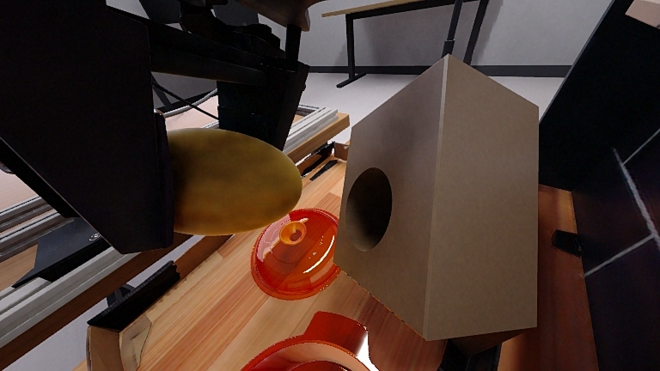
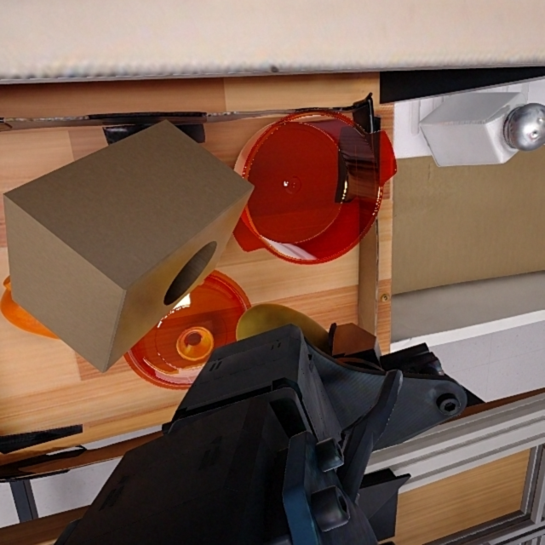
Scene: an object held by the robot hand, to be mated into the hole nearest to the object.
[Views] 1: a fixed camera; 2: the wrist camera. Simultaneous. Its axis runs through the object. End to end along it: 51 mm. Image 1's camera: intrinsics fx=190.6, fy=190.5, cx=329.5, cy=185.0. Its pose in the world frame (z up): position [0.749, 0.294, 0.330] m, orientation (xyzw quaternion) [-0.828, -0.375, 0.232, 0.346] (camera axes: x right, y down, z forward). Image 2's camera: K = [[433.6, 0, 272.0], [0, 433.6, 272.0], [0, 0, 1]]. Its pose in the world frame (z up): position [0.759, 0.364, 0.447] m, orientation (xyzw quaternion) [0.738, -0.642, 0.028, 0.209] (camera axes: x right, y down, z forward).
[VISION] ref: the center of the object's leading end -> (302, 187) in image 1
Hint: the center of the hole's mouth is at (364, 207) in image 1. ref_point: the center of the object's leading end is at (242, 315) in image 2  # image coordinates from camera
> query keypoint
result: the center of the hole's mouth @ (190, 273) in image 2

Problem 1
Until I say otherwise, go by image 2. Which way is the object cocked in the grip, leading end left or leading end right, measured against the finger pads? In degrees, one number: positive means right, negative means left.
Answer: -31
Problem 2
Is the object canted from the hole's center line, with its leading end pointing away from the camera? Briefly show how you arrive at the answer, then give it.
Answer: If it were straight, the object would be seen about 86° from end-on
It's seen about 96° from end-on
Its rear end leans 96 - 86 = 10° away from the camera, so its leading end points towards the camera
Answer: no
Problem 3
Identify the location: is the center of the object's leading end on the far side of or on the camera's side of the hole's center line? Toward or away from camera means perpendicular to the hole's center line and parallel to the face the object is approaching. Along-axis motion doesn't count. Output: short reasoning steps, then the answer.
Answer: Image 2: leading end at (242, 315), hole at (190, 273)
Image 1: leading end at (302, 187), hole at (364, 207)
Let g be the gap along the axis, d the offset away from image 2's camera, and s the offset downward in image 2
s ≈ 0.3 mm
In image 2 it looks 26.8 mm out along the axis: 0.98 g + 0.21 d = 26.8
In image 1 it looks -3.3 mm across the axis (down is positive): 0.64 d - 0.77 s = -3.3
Solving: g = 28.4 mm, d = -4.8 mm
Answer: camera's side
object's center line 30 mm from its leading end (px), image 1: (208, 182)
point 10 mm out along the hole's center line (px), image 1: (343, 203)
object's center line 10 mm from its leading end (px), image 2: (261, 329)
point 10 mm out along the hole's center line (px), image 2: (209, 288)
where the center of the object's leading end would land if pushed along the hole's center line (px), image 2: (188, 272)
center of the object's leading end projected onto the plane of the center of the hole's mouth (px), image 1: (369, 200)
